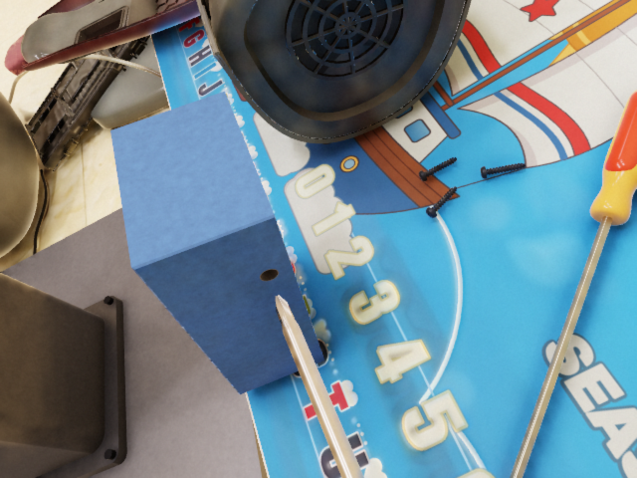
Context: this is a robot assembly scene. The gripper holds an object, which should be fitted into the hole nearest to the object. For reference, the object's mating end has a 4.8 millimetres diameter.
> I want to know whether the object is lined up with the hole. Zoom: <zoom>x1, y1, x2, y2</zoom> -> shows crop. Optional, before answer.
<zoom>240, 200, 440, 400</zoom>
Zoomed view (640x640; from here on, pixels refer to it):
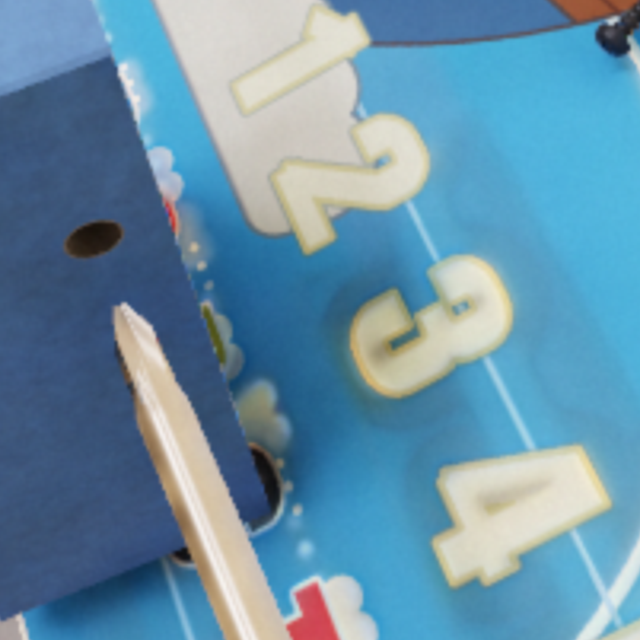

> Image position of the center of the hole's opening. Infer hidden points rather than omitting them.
(93, 239)

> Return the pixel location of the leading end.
(119, 307)

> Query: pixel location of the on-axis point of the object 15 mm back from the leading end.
(181, 457)

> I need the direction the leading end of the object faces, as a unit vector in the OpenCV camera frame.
[-0.39, -0.78, 0.50]

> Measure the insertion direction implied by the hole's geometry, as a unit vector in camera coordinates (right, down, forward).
[-0.34, -0.74, 0.58]

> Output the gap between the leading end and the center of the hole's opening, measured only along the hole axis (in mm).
10.5 mm

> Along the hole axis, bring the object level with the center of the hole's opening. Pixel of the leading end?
(85, 214)

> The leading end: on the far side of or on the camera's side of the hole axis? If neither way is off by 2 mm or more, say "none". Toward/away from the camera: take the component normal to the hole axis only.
Camera's side

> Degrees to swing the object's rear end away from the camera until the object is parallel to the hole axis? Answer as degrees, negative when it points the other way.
-5

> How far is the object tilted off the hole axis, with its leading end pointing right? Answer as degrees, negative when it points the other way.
-3

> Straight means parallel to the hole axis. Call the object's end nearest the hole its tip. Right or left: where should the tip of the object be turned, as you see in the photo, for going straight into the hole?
right
